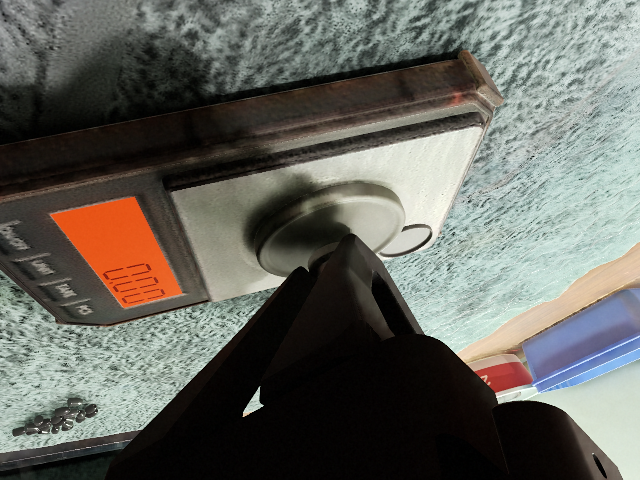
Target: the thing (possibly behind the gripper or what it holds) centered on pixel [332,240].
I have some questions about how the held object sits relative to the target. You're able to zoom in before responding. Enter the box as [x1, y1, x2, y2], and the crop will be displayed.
[200, 90, 470, 360]
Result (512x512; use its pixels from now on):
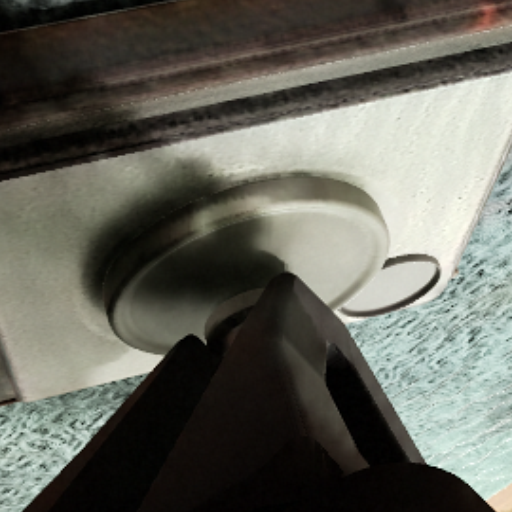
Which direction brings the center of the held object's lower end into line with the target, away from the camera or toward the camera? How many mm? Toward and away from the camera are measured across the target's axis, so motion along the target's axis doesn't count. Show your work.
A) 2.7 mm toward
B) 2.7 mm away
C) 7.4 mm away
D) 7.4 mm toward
Leading end at (255, 319), target at (250, 284)
Gap along the axis ≈ 4.6 mm
Pushed straight on, it lands at (247, 293)
Its miss has a component of 7.5 px away from the camera
Scale that way ≈ 2.82 px/mm
Offset = 7.5 / 2.82 = 2.7 mm
Answer: A
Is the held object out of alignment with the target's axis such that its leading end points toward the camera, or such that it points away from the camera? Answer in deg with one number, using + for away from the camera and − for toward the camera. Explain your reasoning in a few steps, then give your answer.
If it were straight, the held object would be seen about 65° from end-on
It's seen about 57° from end-on
Its tail end leans 65 - 57 = 8° toward the camera, so its leading end points away from the camera
Answer: 8
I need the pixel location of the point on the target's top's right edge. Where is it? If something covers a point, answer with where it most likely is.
(390, 238)
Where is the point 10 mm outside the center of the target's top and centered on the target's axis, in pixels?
(269, 340)
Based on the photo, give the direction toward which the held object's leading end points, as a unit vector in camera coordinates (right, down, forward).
[-0.24, -0.78, 0.58]
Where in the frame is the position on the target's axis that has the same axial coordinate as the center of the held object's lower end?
(259, 310)
